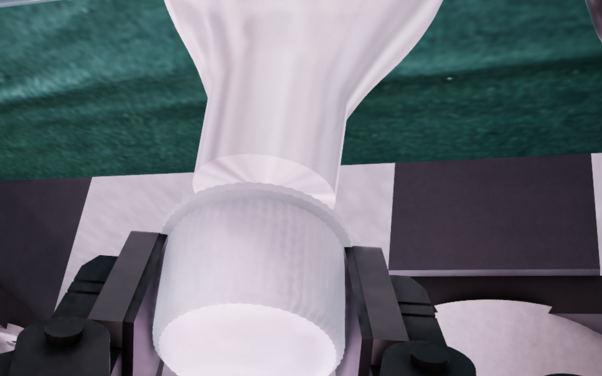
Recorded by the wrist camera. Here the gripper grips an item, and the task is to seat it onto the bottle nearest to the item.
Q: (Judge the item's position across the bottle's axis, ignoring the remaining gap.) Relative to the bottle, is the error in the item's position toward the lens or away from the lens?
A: Away from the lens

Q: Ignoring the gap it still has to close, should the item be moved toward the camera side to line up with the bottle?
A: Yes

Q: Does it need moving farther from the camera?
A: No.

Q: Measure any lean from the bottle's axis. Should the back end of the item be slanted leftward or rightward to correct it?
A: It should be slanted leftward.

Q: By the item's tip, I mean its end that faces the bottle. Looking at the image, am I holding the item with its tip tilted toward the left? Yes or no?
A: Yes

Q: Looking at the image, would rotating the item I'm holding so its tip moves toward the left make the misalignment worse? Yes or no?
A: Yes

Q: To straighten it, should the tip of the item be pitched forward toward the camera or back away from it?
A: The tip should be pitched forward toward the camera.

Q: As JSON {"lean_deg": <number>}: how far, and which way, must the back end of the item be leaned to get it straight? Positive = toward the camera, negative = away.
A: {"lean_deg": -12}
